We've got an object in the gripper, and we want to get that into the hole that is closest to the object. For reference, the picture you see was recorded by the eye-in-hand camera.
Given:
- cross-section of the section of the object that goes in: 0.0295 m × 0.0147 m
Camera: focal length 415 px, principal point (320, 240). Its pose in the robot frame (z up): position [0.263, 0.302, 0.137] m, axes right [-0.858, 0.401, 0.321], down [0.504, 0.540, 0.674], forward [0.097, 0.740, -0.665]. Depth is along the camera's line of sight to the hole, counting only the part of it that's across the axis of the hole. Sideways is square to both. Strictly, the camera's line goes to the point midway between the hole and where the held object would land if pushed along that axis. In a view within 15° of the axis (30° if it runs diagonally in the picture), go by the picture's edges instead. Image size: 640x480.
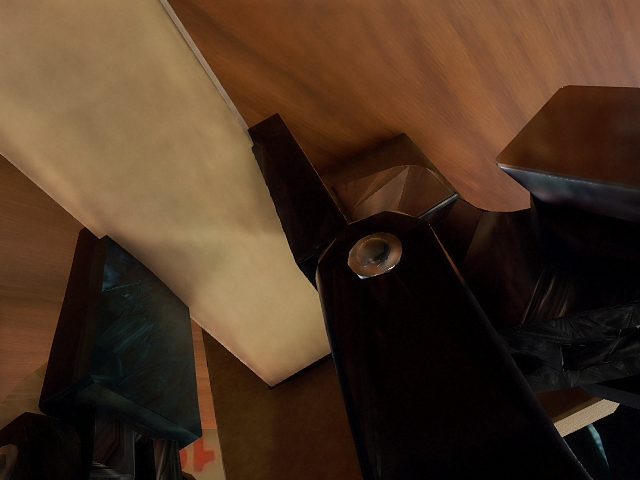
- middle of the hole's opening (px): (314, 334)
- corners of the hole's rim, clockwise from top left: (254, 334), (355, 281), (381, 333), (269, 391)
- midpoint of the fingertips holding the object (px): (210, 207)
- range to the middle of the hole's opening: 11.3 cm
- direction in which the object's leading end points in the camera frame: [0.43, 0.65, 0.63]
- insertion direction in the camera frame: [0.35, 0.57, 0.74]
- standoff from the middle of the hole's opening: 2.3 mm
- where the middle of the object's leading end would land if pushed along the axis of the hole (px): (317, 339)
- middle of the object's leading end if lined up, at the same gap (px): (311, 330)
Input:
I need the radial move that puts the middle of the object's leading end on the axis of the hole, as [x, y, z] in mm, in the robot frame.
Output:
[0.2, 0.0, -2.0]
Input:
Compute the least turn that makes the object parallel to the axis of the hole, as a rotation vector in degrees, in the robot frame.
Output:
[-9, 1, -2]
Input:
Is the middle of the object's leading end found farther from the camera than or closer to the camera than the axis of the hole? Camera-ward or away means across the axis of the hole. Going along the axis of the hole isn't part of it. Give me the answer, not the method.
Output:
closer
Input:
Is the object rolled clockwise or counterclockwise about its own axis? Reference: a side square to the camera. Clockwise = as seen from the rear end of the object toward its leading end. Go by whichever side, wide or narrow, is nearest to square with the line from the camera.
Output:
clockwise
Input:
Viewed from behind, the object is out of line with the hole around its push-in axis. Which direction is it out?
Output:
Counterclockwise
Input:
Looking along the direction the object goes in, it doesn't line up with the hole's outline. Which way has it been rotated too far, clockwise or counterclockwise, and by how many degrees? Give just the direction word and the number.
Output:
counterclockwise 3
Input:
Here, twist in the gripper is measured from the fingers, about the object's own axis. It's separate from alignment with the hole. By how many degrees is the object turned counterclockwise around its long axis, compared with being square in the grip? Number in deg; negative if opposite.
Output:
+1
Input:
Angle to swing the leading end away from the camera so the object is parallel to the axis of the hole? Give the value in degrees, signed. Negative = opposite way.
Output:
+9
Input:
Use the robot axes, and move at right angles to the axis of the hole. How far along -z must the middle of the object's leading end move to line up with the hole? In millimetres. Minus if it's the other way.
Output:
+2.0
